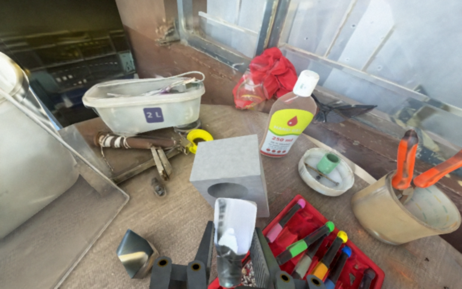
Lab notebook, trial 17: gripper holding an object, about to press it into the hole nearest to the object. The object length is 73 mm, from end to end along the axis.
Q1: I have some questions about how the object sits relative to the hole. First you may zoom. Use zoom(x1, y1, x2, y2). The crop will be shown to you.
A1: zoom(150, 99, 340, 289)
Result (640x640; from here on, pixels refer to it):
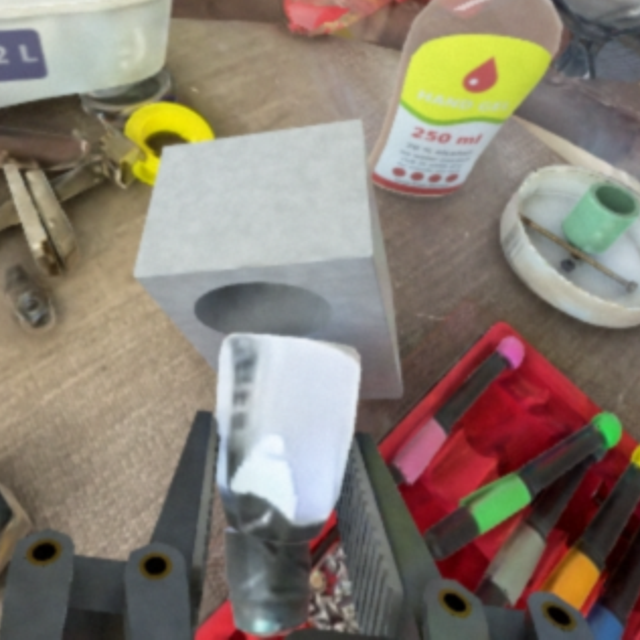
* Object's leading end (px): (291, 341)
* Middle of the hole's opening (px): (263, 313)
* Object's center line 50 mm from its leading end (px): (274, 528)
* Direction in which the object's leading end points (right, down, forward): [0.11, -0.92, 0.38]
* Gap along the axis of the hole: 7.7 mm
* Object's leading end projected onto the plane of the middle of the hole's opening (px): (291, 318)

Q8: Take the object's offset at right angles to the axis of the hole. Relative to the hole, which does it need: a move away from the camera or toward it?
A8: toward

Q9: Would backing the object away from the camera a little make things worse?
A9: Yes

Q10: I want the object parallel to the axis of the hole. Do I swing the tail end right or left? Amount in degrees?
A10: Right, 3.7°

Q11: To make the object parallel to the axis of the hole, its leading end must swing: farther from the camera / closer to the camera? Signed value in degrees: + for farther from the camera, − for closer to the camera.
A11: 19.2

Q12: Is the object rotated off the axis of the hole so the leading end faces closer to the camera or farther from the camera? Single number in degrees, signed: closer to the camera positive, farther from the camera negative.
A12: 19.2
